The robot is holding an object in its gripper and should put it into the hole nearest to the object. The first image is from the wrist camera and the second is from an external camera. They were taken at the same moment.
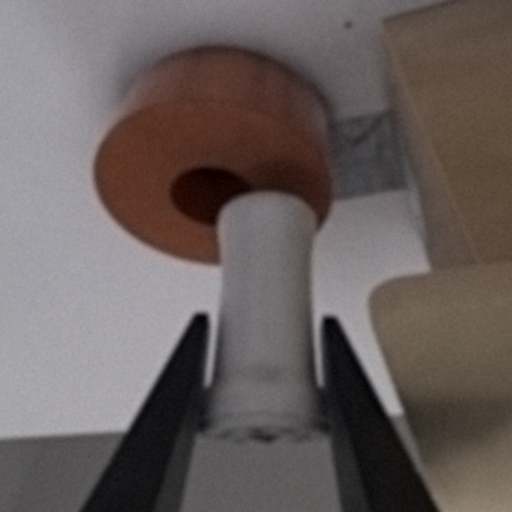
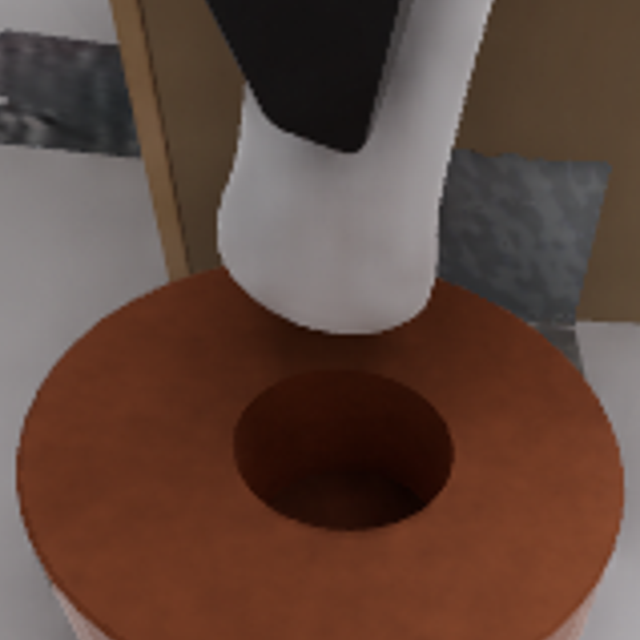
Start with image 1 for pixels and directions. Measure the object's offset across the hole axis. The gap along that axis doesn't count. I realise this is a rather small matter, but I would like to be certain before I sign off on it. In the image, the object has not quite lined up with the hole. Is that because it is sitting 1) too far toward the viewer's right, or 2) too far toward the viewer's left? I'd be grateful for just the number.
1
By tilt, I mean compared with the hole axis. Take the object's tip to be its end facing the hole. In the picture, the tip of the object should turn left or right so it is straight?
right
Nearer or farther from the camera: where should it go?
farther
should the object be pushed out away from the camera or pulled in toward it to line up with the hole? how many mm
pushed out away from the camera, 11 mm
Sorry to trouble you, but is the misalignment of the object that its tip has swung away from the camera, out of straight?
No
